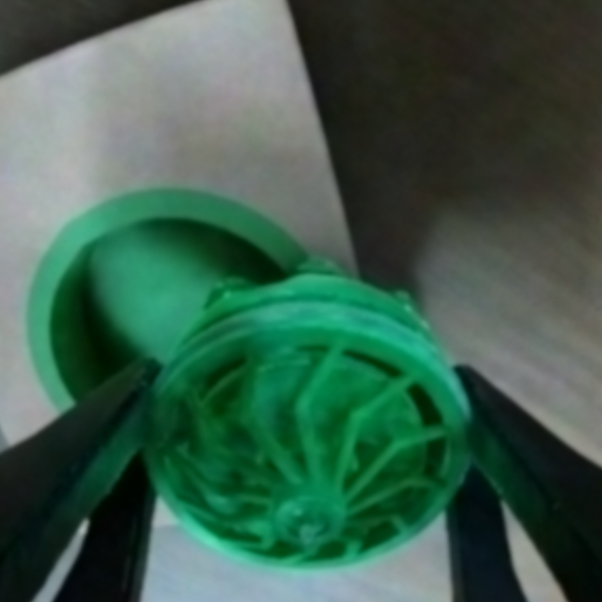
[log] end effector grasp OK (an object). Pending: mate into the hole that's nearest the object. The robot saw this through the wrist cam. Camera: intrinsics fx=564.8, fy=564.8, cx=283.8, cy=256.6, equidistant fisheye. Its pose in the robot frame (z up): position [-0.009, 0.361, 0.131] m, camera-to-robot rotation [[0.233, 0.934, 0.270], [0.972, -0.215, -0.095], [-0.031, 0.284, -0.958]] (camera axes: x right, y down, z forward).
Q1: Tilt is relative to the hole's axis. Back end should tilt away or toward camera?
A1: toward

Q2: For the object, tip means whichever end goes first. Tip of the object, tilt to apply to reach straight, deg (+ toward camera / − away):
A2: -3°

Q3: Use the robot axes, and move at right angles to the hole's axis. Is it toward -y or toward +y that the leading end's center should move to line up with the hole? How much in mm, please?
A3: -y, 22 mm

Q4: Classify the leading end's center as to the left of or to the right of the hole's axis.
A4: Right

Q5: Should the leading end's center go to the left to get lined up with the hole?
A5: Yes

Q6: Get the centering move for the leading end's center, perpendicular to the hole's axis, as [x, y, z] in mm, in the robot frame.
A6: [-10.5, -22.5, 0.0]

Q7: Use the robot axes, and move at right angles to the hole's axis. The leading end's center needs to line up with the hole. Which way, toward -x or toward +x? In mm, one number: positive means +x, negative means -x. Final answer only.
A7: -10

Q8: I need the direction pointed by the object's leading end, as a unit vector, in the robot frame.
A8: [-0.05, 0.01, -1.00]
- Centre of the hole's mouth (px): [175, 352]
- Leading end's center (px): [306, 384]
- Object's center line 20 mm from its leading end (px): [306, 452]
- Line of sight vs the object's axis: 32°
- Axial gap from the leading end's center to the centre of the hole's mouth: 2 mm
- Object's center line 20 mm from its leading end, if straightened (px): [306, 447]
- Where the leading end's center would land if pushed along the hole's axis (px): [306, 379]
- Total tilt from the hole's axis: 3°
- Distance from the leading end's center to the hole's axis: 25 mm
